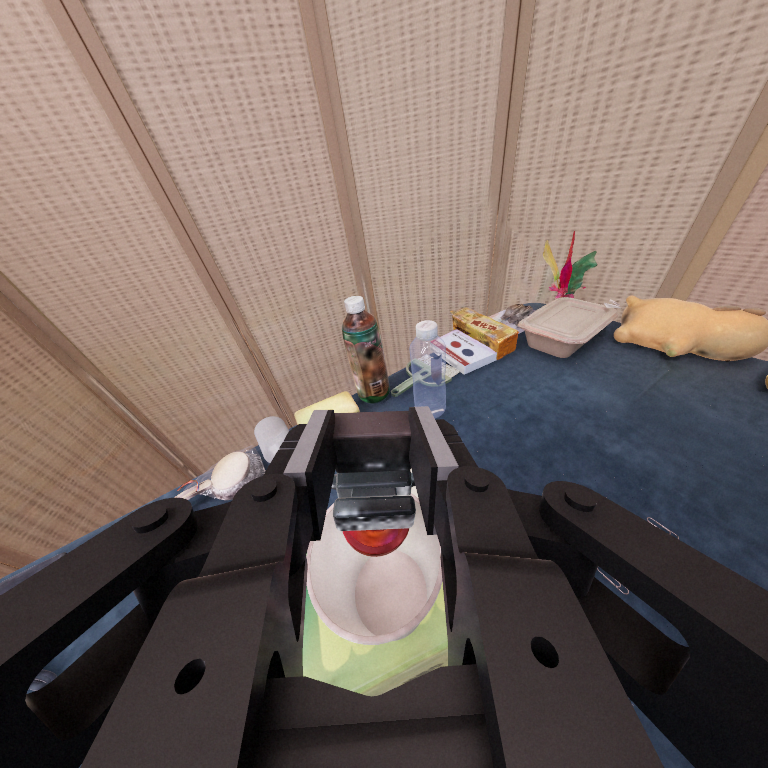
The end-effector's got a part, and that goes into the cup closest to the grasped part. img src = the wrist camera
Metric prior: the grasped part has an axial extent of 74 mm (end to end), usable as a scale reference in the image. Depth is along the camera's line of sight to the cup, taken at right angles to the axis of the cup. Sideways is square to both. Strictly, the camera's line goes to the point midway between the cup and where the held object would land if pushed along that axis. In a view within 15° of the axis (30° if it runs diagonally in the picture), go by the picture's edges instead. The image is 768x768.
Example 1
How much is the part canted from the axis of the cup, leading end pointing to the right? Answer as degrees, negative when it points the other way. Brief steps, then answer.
Leading end at (375, 519)
50 mm back along its center line: (373, 467)
If it were straight, that would be at (356, 466)
The difference has a component of 15.3 px to the right
At about 2.41 px/mm, that's 15.3 / 2.41 = 6.3 mm
Its top leans asin(6.3 / 50) = 7° that way, so its leading end points to the left
=> -7
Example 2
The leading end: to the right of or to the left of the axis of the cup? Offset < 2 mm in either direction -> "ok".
right
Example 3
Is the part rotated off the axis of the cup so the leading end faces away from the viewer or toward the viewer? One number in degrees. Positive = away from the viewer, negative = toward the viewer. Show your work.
Leading end at (375, 519)
50 mm back along its center line: (373, 467)
If it were straight, that would be at (356, 466)
The difference has a component of 6.9 px toward the viewer
At about 2.0 px/mm, that's 6.9 / 2.0 = 3.4 mm
Its top leans asin(3.4 / 50) = 4° that way, so its leading end points away from the viewer
=> 4
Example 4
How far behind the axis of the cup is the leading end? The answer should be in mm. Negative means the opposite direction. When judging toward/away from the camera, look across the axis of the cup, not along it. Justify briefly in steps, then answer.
Leading end at (375, 519), cup at (374, 548)
Gap along the axis ≈ 9.4 mm
Pushed straight in, it lands at (378, 526)
Its miss has a component of 16.9 px away from the viewer
Scale that way ≈ 1.89 px/mm
Offset = 16.9 / 1.89 = 8.9 mm
=> 8.9
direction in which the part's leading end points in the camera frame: [0.00, 0.76, 0.64]
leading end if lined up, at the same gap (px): (371, 541)
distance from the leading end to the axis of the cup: 11.0 mm
